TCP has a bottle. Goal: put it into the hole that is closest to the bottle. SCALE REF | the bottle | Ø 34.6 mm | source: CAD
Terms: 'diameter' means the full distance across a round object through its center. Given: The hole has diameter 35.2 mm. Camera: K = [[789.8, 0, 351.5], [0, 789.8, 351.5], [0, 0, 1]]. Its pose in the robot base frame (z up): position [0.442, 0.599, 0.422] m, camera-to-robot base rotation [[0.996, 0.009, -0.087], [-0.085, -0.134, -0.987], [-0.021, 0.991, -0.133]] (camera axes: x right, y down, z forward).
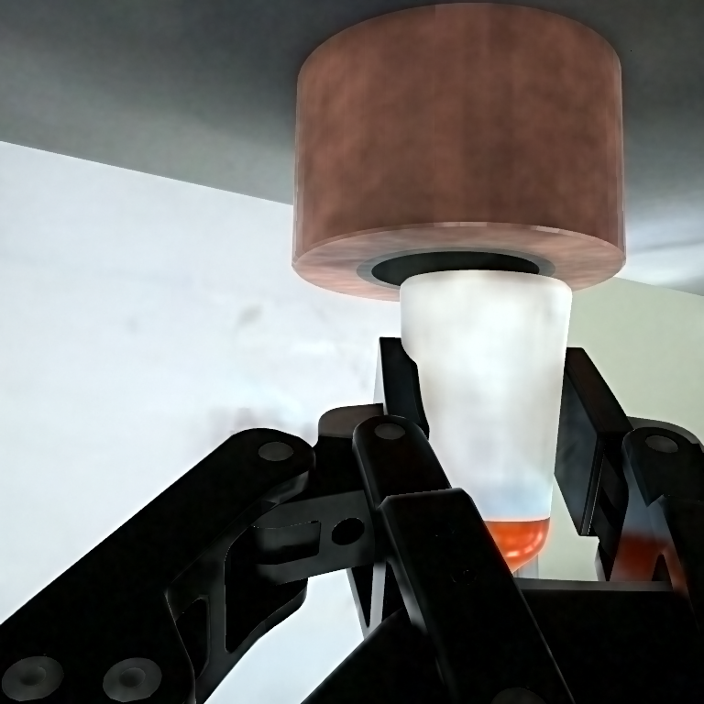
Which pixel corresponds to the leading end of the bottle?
(484,282)
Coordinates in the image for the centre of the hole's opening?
(454,272)
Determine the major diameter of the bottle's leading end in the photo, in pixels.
170 px
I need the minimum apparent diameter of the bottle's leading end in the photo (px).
26 px
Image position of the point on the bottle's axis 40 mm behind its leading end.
(476,479)
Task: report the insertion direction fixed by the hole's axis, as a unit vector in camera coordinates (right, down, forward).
[0.02, -0.99, 0.13]
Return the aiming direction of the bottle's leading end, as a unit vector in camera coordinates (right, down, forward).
[0.05, -1.00, 0.06]
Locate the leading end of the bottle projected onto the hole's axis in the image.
(454,288)
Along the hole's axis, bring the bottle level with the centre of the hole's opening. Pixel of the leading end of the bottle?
(484,266)
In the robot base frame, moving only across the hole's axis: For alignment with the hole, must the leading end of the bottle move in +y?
no
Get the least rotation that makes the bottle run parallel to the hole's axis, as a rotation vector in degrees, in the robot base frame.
[-4, 2, 0]
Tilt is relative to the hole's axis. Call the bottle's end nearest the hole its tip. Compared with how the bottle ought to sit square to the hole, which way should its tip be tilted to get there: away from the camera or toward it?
Away from the camera
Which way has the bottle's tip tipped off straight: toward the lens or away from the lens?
Toward the lens, by 4°.
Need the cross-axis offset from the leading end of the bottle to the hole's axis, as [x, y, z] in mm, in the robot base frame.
[-6.0, -5.7, 0.0]
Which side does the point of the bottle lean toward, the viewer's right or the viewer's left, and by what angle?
The viewer's right, 2°
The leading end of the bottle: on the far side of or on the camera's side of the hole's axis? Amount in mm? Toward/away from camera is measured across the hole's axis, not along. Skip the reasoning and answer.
camera's side, 5.3 mm
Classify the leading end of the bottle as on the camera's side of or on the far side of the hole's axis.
camera's side
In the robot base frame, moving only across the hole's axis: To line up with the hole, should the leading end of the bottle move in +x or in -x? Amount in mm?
-x, 6.0 mm
